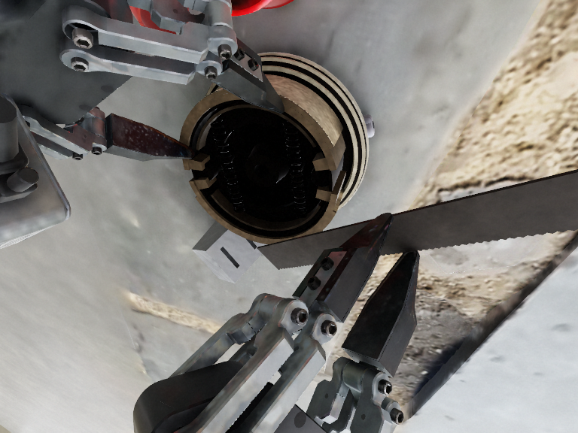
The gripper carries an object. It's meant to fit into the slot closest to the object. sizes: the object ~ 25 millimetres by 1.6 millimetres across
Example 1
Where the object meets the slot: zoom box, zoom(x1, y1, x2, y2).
zoom(170, 170, 380, 380)
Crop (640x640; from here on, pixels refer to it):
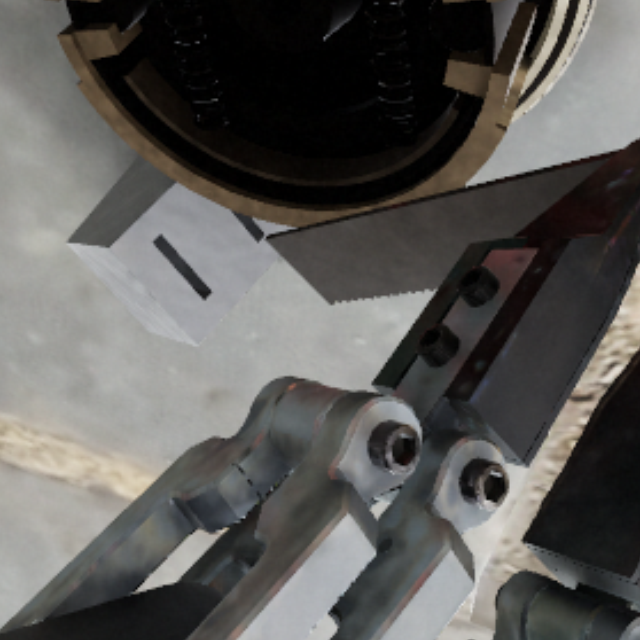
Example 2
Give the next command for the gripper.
Tilt the object's back end 10° down in the image and 4° toward the camera, pivoting on its leading end. Turn it 4° clockwise, as seen from its back end. Move the object 3.6 mm down in the image and 8.2 mm away from the camera. Then slide it straight in.
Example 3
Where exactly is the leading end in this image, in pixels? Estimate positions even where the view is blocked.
(299, 270)
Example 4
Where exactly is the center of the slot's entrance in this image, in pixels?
(182, 267)
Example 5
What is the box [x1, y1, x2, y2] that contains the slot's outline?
[151, 233, 212, 301]
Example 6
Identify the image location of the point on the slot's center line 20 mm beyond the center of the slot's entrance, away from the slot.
(209, 271)
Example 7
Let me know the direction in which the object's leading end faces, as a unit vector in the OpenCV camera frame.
[-0.63, 0.21, 0.75]
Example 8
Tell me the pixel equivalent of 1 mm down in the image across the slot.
3.1
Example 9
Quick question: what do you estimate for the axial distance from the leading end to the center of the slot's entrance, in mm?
87.3 mm
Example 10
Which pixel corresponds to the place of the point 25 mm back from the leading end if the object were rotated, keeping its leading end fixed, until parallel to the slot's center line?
(355, 277)
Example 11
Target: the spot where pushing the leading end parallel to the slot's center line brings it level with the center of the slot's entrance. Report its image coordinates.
(161, 253)
